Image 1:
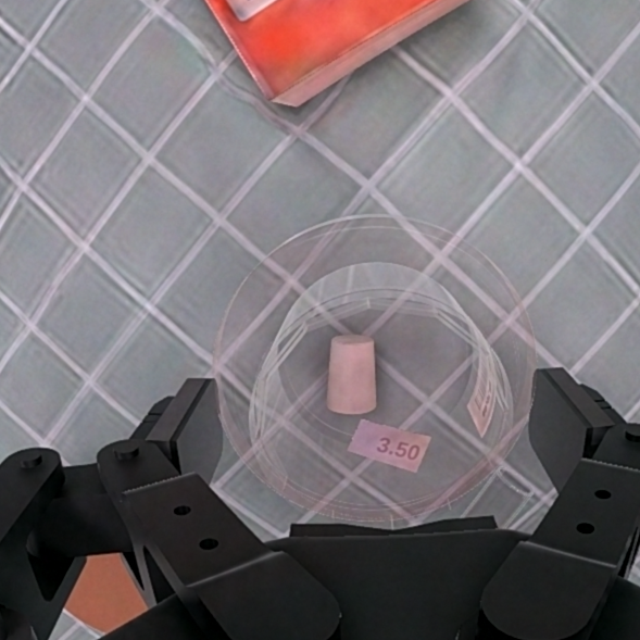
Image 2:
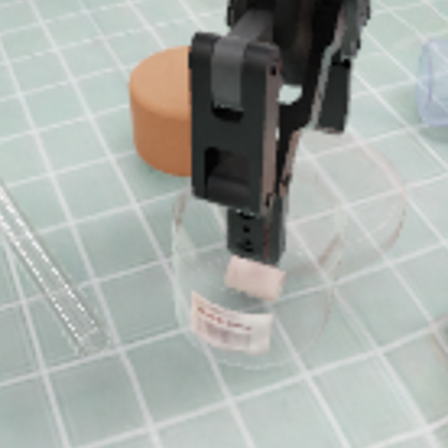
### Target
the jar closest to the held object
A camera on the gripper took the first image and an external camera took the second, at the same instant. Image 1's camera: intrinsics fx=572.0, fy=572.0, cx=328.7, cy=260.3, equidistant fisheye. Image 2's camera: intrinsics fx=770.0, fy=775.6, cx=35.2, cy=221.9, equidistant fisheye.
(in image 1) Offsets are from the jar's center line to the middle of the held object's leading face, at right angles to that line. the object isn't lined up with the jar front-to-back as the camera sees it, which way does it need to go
back, away from the camera
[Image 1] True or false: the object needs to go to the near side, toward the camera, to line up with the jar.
False
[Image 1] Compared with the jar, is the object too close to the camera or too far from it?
Too close
